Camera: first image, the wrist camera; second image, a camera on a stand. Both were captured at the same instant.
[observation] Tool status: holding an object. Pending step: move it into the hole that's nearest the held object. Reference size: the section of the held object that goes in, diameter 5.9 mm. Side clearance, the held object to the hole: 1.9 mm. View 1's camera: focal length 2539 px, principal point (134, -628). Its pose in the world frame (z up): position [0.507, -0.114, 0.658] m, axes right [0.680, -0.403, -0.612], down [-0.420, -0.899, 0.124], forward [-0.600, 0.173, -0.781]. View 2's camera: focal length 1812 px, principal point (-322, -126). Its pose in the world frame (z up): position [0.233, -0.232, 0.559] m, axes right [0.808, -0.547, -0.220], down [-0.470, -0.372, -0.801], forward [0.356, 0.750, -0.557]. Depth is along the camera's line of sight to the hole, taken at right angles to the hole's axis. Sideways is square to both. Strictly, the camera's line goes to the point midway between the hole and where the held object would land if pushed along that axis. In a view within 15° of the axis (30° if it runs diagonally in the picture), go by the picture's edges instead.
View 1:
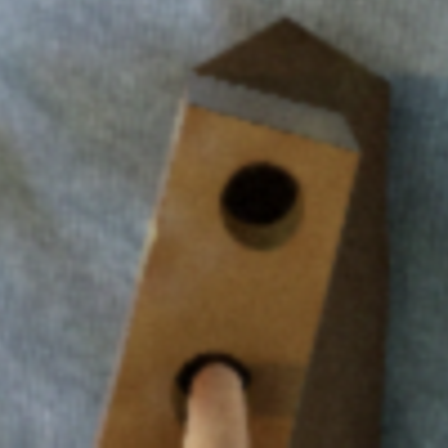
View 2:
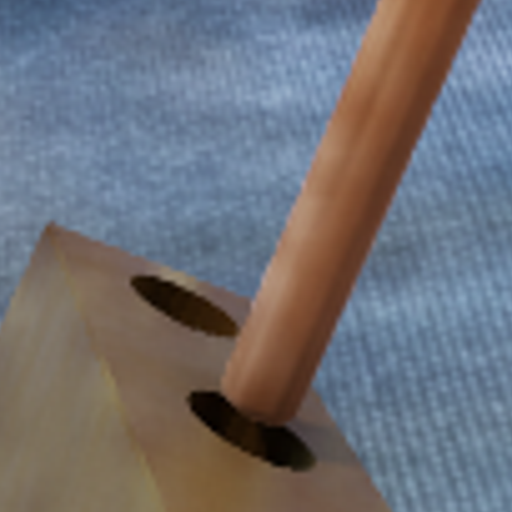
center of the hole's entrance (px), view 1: (214, 397)
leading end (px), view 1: (217, 389)
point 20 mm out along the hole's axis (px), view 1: (215, 439)
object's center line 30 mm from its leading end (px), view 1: (216, 435)
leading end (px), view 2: (252, 412)
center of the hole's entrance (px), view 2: (250, 429)
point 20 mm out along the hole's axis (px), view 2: (369, 186)
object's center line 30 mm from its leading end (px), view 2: (415, 34)
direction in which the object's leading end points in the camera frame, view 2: [-0.34, 0.93, 0.14]
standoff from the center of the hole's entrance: 1 mm
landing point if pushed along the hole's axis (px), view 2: (248, 422)
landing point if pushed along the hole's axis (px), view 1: (217, 388)
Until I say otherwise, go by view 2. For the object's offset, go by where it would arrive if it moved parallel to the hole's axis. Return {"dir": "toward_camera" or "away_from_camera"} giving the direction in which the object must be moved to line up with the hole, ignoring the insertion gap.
{"dir": "toward_camera"}
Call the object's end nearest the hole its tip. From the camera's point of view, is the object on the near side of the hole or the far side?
The far side.
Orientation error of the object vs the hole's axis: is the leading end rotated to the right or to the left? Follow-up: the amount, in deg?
right, 3°
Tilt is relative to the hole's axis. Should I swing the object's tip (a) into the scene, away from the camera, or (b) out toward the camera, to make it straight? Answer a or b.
a
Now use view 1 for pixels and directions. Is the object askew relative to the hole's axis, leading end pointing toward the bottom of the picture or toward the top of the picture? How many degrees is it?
down, 3°
